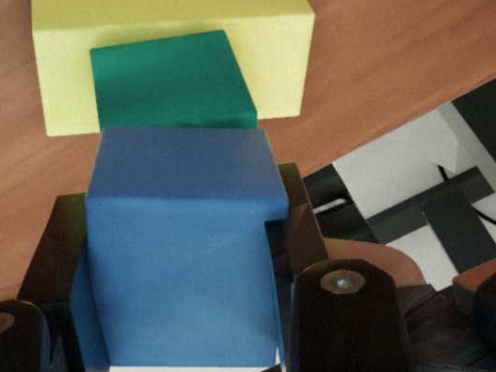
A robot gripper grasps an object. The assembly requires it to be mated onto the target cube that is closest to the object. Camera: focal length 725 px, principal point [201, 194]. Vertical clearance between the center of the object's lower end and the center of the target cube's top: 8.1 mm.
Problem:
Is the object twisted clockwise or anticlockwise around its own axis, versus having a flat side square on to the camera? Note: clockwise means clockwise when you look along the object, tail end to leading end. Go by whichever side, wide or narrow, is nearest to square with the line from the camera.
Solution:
Clockwise

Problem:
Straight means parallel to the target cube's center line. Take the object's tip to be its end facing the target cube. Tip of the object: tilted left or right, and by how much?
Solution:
Right by 5°

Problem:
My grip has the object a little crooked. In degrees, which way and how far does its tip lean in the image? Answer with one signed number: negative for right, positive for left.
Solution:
-5°

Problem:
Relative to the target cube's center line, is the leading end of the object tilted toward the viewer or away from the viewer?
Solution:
Away

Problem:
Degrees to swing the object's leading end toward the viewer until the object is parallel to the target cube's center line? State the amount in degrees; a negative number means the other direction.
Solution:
19

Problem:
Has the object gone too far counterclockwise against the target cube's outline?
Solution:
No

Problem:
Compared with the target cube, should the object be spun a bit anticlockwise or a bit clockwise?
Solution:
anticlockwise

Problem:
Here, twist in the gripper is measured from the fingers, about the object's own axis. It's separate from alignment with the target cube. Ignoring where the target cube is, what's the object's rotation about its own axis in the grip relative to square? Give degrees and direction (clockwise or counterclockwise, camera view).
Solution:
9° clockwise

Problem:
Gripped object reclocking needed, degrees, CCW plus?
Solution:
+9°

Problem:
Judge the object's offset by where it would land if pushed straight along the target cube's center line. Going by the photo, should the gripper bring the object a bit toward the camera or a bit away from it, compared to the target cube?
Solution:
A bit away from the camera, 2.3 mm.
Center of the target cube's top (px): [185, 181]
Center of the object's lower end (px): [183, 202]
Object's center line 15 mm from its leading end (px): [184, 242]
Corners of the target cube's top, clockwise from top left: [99, 135], [259, 109], [259, 219], [121, 244]
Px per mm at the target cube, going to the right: 5.1
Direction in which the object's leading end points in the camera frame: [-0.03, -0.43, 0.90]
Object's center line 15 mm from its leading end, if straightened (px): [198, 263]
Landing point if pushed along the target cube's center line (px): [176, 174]
